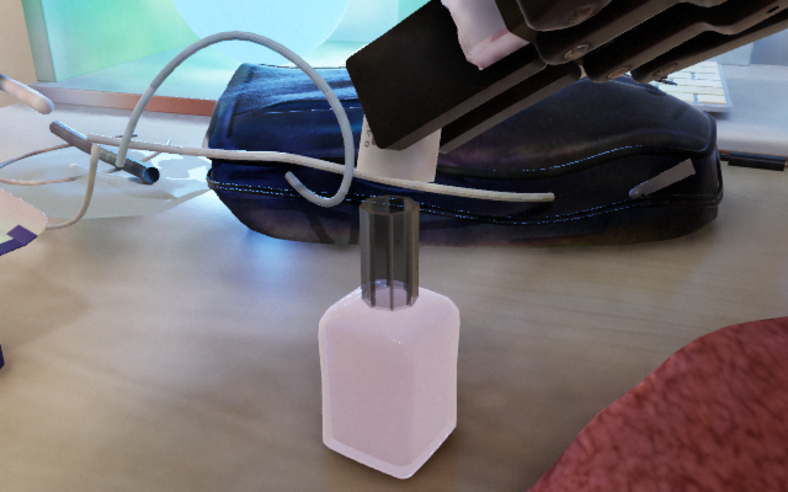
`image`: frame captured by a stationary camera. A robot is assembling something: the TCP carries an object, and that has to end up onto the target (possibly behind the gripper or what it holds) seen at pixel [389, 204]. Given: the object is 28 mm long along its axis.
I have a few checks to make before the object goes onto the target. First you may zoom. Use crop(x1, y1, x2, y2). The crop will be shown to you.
crop(320, 120, 450, 250)
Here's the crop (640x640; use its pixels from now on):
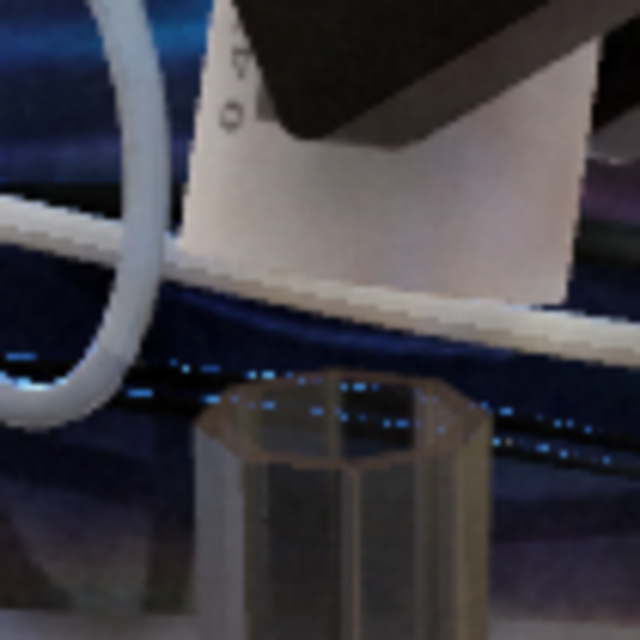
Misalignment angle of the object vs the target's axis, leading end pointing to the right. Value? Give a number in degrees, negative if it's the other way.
-8.2
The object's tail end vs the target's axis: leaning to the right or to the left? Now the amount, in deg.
right, 8.2°
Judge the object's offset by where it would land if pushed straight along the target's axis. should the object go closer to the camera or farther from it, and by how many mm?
closer to the camera, 2.2 mm
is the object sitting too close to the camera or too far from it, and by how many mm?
too far from the camera, 2.2 mm
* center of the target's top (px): [342, 417]
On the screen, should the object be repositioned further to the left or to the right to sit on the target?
It should be repositioned further to the left.
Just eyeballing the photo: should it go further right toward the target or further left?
It should go further left.
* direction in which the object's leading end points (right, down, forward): [-0.14, 0.98, 0.15]
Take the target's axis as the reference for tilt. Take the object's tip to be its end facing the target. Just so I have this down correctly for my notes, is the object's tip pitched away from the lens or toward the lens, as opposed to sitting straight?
Toward
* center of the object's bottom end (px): [371, 275]
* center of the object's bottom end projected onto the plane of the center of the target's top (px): [371, 400]
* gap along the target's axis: 0.0061 m
